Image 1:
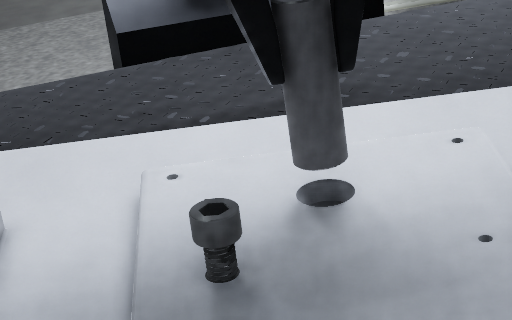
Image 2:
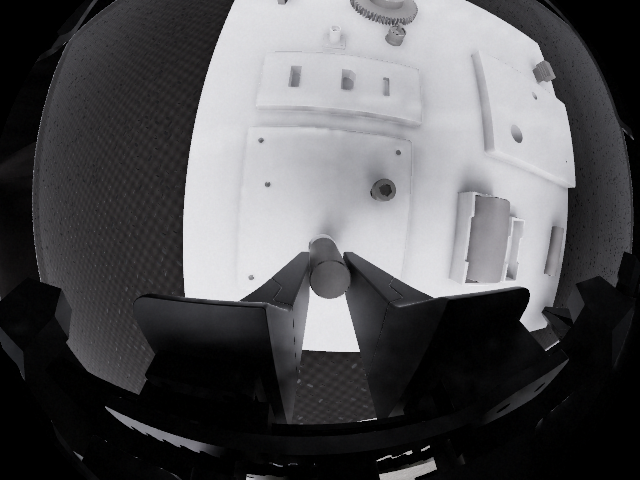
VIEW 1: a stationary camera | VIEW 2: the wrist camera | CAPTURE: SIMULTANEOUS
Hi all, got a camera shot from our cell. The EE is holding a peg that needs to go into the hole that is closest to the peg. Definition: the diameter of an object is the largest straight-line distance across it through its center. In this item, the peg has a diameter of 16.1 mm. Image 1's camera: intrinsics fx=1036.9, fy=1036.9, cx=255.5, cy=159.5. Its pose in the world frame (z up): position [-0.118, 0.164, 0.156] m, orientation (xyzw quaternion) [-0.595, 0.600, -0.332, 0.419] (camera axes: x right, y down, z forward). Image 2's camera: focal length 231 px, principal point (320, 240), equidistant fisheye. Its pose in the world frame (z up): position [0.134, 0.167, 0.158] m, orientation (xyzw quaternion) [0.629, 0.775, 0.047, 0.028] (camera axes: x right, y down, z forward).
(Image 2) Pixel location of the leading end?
(323, 250)
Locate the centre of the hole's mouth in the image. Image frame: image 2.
(322, 247)
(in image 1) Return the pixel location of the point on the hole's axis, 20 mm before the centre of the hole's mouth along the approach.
(319, 130)
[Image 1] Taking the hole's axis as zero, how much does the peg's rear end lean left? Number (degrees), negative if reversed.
2
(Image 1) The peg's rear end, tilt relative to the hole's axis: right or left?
Left
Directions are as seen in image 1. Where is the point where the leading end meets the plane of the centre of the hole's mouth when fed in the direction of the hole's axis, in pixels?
(323, 191)
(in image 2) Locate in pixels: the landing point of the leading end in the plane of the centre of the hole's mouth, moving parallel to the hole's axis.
(322, 248)
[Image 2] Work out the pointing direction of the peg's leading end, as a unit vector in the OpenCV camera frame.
[-0.04, -0.18, 0.98]
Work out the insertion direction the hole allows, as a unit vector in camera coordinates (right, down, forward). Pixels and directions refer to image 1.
[0.11, 0.90, 0.43]
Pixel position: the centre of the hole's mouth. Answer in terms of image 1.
(325, 192)
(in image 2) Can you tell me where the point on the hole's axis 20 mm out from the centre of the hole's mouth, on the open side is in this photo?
(323, 252)
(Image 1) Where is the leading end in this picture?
(320, 160)
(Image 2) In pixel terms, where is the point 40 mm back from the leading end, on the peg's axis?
(328, 272)
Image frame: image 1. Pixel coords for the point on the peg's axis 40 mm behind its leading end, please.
(303, 27)
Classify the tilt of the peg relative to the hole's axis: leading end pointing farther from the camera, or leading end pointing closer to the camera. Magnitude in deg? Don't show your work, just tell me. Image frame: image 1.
Closer, 4°
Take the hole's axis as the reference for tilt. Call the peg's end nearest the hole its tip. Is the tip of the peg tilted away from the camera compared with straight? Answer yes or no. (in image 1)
no
